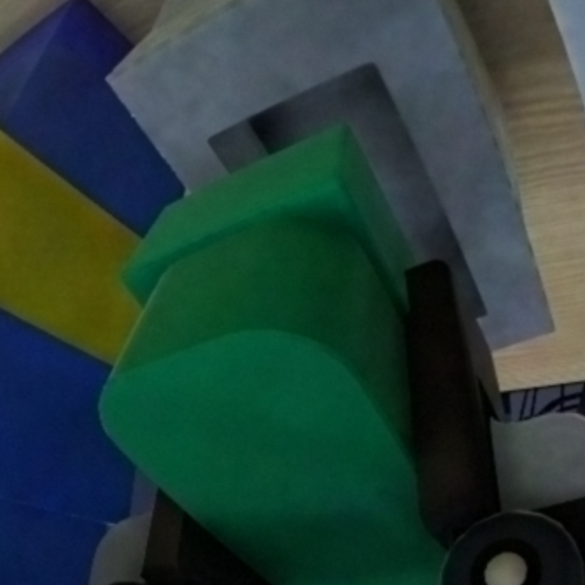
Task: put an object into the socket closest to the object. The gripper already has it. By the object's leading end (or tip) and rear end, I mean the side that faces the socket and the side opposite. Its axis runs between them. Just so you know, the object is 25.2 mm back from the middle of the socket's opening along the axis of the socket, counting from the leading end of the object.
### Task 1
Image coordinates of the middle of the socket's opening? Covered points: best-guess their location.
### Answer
[364, 235]

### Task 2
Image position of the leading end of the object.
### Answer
[344, 327]

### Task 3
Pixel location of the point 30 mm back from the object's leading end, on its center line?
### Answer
[331, 474]

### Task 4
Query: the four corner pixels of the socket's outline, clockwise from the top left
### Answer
[205, 139], [373, 60], [488, 315], [357, 357]

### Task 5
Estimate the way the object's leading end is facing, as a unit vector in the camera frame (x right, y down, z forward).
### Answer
[0.07, -0.60, 0.80]

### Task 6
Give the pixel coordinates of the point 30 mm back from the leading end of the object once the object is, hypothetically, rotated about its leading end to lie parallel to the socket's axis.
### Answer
[343, 489]

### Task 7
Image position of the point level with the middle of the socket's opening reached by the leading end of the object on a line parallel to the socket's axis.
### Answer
[344, 235]

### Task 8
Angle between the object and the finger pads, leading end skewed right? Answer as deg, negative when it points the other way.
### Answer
0

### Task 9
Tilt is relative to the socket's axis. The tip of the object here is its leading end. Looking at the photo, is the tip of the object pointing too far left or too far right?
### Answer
It's pointing too far right.

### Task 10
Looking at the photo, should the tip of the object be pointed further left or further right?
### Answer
It should be pointed further left.

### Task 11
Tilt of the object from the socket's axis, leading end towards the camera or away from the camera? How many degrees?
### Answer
Away, 7°

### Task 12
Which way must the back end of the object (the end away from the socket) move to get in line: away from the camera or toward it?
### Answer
Away from the camera

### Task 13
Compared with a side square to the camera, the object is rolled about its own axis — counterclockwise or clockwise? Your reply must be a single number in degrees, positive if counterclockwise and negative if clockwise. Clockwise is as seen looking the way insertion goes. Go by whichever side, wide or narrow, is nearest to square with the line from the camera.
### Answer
29
